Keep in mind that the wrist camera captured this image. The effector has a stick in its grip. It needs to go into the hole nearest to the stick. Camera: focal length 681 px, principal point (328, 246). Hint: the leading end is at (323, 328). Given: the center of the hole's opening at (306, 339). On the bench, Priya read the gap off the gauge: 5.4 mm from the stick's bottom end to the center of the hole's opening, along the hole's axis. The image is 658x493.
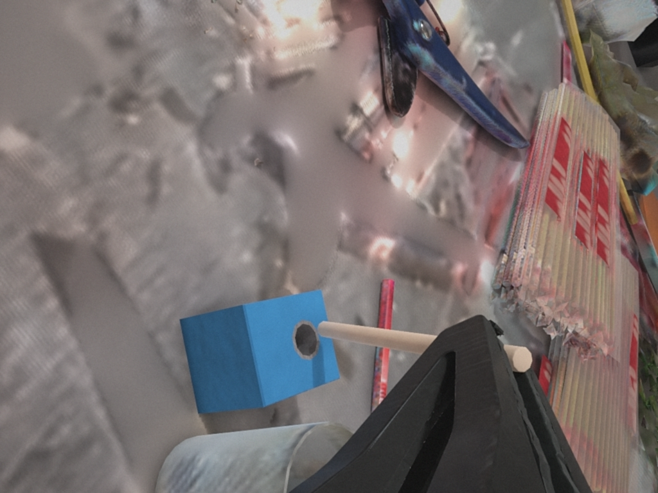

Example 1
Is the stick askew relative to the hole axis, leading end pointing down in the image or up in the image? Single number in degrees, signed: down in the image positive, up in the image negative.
-8
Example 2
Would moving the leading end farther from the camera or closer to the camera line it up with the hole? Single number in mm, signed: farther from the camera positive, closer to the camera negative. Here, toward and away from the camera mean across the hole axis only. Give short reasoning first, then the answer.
Leading end at (323, 328), hole at (306, 339)
Gap along the axis ≈ 5.4 mm
Pushed straight in, it lands at (310, 331)
Its miss has a component of 5.8 px farther from the camera
Scale that way ≈ 2.1 px/mm
Offset = 5.8 / 2.1 = 2.8 mm
=> -2.8
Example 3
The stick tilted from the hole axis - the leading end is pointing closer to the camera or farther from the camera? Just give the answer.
farther
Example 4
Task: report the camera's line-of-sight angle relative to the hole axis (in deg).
49 degrees
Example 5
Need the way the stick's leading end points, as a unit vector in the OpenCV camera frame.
[-0.42, 0.05, 0.91]
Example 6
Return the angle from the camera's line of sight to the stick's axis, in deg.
25 degrees
